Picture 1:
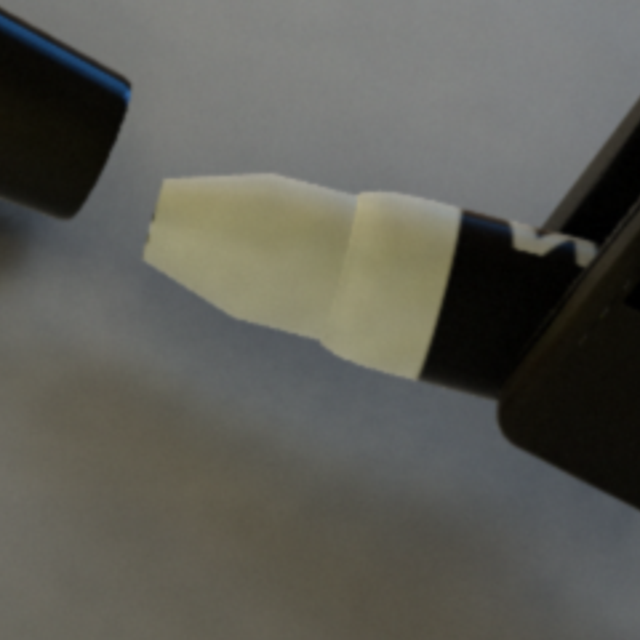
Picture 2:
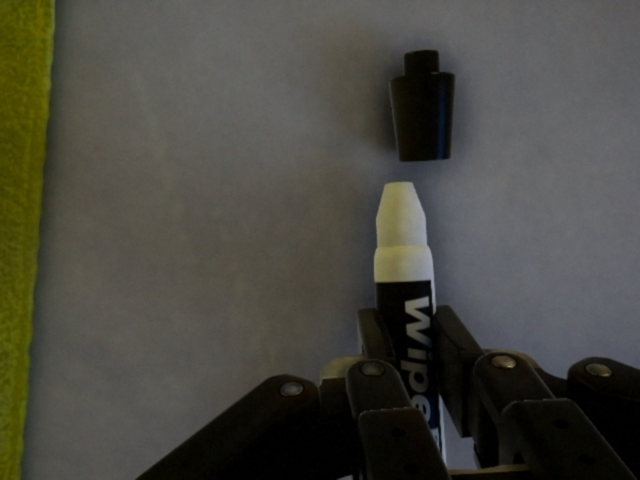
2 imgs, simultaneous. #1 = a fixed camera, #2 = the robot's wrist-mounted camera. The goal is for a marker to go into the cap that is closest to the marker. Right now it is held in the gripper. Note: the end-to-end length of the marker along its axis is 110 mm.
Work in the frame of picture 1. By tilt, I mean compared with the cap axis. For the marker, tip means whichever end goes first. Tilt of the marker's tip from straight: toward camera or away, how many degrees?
Away, 8°
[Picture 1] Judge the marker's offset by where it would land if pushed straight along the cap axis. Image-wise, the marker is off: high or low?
Low
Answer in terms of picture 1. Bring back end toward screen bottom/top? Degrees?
Toward screen bottom, 9°
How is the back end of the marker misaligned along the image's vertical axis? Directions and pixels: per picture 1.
Tilted up
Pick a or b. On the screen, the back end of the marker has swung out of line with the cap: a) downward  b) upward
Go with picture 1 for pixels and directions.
b
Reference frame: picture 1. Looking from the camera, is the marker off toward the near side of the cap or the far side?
Near side
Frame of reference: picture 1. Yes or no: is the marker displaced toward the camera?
Yes
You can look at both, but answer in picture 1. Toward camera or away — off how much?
7.2 mm toward the camera.
